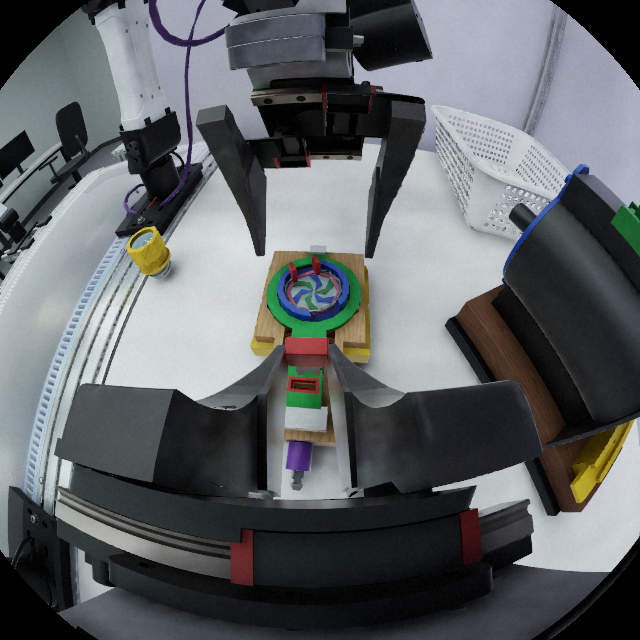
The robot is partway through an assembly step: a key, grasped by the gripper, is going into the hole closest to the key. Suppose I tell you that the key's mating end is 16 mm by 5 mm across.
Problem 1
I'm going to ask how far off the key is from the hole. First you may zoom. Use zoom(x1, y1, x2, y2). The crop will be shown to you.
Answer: zoom(250, 300, 350, 400)
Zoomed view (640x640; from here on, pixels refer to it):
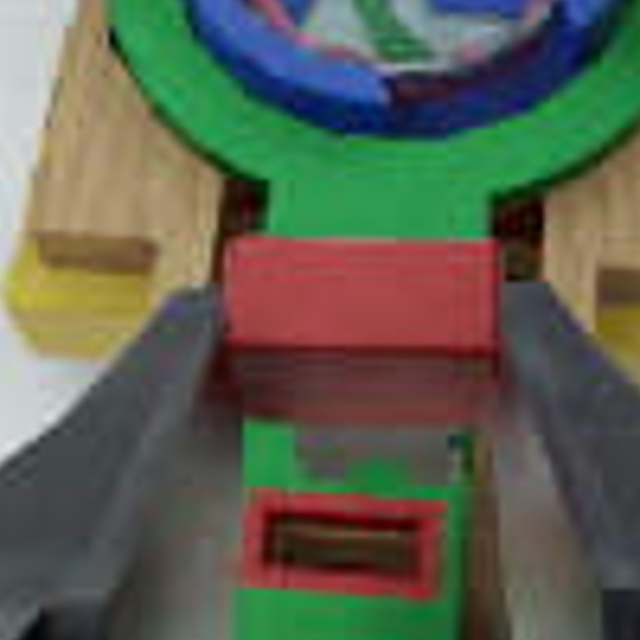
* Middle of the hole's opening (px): [342, 543]
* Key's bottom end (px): [382, 470]
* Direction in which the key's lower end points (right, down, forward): [0.00, 0.45, 0.89]
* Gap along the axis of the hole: 16.3 mm
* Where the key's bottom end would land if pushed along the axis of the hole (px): [390, 518]
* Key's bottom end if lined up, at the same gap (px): [330, 497]
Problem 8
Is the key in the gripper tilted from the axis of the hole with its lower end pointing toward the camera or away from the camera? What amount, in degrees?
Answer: Away, 4°
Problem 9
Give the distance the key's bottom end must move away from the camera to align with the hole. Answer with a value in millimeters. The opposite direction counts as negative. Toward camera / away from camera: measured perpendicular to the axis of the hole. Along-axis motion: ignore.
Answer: -1.8
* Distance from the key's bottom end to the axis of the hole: 6.2 mm
